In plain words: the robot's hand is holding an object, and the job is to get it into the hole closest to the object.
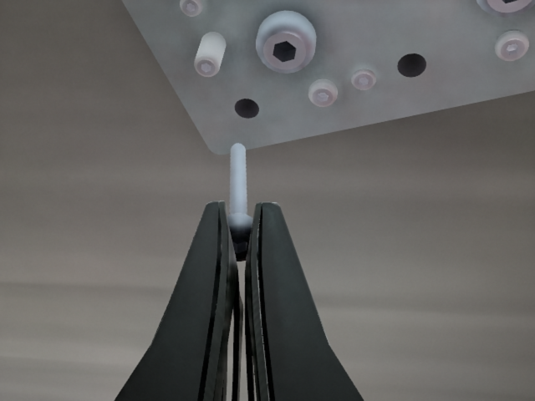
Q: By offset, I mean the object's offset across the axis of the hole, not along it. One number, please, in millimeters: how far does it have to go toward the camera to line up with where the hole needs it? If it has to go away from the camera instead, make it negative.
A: +2.0 mm

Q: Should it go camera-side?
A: Yes.

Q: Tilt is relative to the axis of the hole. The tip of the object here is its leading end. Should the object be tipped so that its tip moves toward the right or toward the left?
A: Its tip should move toward the right.

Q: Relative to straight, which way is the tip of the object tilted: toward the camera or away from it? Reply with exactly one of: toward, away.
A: away
